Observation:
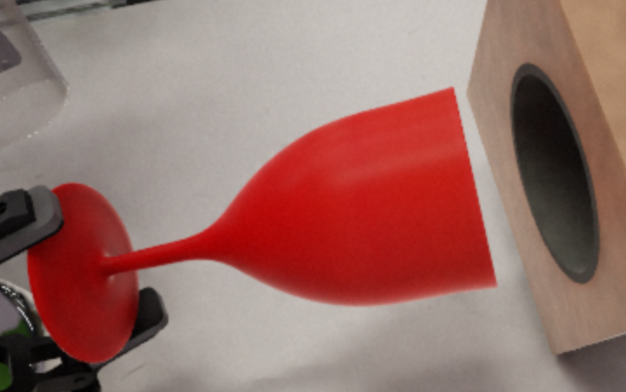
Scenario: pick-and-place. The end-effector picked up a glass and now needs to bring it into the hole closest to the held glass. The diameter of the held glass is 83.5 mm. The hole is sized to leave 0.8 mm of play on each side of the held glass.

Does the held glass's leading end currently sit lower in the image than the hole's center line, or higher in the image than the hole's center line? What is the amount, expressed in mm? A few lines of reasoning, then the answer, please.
Leading end at (475, 186), hole at (549, 173)
Gap along the axis ≈ 32.1 mm
Pushed straight in, it lands at (549, 167)
Its miss has a component of 6.7 px toward the top of the picture
Scale that way ≈ 2.39 px/mm
Offset = 6.7 / 2.39 = 2.8 mm
Final answer: Higher, 2.8 mm
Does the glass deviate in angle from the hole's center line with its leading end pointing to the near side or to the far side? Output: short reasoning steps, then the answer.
If it were straight, the glass would be seen about 79° from end-on
It's seen about 90° from end-on
Its rear end leans 90 - 79 = 11° to the far side, so its leading end points to the near side
Final answer: Near side
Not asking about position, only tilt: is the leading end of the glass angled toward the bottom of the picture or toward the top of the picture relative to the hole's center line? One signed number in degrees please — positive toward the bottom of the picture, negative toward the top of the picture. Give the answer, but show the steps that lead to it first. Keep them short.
Leading end at (475, 186)
50 mm back along its center line: (357, 212)
If it were straight, that would be at (356, 217)
The difference has a component of 4.8 px toward the top of the picture
At about 2.47 px/mm, that's 4.8 / 2.47 = 1.9 mm
Its rear end leans asin(1.9 / 50) = 2° that way, so its leading end points toward the bottom of the picture
Final answer: 2
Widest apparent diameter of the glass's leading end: 206 px
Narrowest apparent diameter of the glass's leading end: 2 px
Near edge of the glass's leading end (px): (475, 184)
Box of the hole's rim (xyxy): [513, 74, 593, 272]
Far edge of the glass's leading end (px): (476, 187)
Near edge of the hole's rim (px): (583, 165)
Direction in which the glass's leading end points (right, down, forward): [0.98, -0.22, -0.04]
